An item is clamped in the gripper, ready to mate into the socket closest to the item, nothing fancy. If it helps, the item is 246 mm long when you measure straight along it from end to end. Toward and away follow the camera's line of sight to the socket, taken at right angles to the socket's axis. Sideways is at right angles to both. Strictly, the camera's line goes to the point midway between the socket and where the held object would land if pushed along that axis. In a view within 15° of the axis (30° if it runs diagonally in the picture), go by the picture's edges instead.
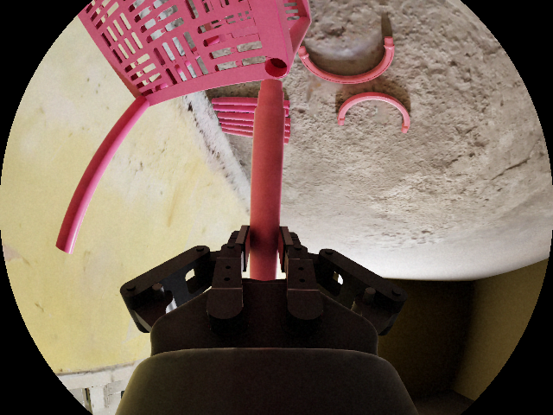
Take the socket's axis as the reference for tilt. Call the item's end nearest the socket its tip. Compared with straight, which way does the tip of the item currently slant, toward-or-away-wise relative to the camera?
Toward the camera
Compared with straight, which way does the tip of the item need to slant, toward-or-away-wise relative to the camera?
Away from the camera
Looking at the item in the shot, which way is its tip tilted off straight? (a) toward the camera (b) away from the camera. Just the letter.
a
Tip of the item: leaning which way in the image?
Left
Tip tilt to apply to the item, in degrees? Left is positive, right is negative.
-20.2°
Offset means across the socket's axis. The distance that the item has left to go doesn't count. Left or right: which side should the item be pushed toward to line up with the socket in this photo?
left
